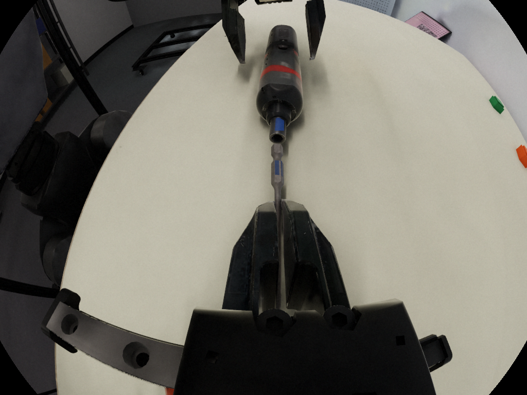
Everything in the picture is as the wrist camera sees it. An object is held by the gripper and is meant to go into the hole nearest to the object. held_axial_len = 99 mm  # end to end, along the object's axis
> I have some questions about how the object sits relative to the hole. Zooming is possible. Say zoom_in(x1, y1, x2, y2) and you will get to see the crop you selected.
zoom_in(220, 110, 320, 210)
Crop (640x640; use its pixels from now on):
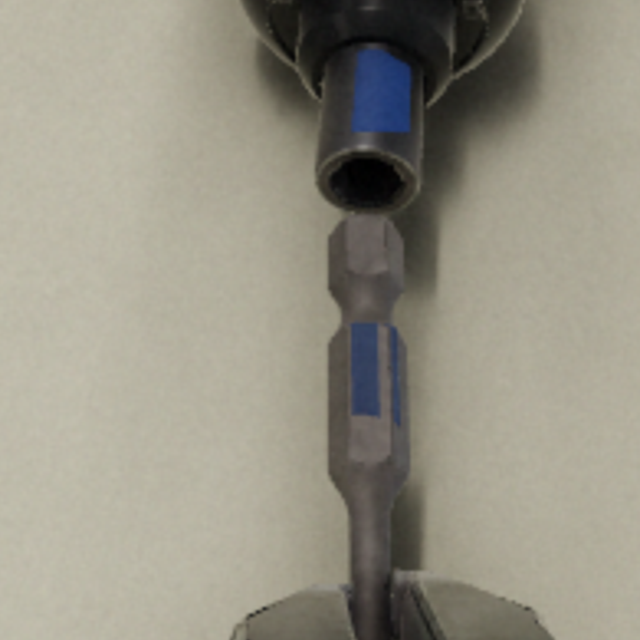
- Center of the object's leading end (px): (364, 229)
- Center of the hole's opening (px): (367, 183)
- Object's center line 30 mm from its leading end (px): (369, 525)
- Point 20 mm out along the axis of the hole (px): (356, 354)
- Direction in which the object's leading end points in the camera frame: [0.02, -0.93, 0.37]

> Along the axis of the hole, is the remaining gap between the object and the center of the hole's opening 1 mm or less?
No
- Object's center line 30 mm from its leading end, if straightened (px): (345, 515)
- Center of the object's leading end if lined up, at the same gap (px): (364, 233)
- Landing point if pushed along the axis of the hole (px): (368, 179)

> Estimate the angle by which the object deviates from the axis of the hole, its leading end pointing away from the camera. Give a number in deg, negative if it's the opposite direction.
-3

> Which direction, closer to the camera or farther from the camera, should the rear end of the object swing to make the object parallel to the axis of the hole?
Closer

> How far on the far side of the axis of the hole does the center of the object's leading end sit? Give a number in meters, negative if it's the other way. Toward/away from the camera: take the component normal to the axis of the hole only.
-0.0006

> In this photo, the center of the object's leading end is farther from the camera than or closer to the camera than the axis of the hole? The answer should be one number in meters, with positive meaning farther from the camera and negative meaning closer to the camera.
-0.0006

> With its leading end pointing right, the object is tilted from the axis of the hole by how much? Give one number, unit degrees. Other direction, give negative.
-4

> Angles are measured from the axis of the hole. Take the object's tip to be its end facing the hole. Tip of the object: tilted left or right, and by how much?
Left by 4°
